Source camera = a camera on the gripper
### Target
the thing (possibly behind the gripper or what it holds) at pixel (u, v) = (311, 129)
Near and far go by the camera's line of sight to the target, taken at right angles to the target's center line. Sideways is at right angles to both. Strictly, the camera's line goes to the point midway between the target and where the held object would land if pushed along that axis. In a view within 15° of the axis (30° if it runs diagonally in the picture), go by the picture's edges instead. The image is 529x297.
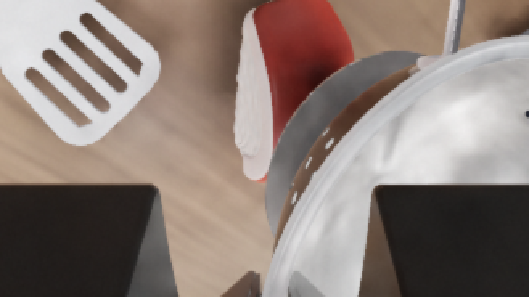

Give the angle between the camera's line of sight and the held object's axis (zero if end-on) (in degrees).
47 degrees
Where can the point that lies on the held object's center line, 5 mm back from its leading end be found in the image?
x=382, y=172
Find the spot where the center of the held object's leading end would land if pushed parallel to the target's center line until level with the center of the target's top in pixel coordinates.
x=325, y=109
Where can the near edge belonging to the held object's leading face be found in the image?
x=310, y=89
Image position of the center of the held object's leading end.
x=371, y=161
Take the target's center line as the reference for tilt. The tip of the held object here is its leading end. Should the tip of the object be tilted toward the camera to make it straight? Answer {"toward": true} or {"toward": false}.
{"toward": true}
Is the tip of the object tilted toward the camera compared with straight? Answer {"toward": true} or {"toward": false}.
{"toward": false}
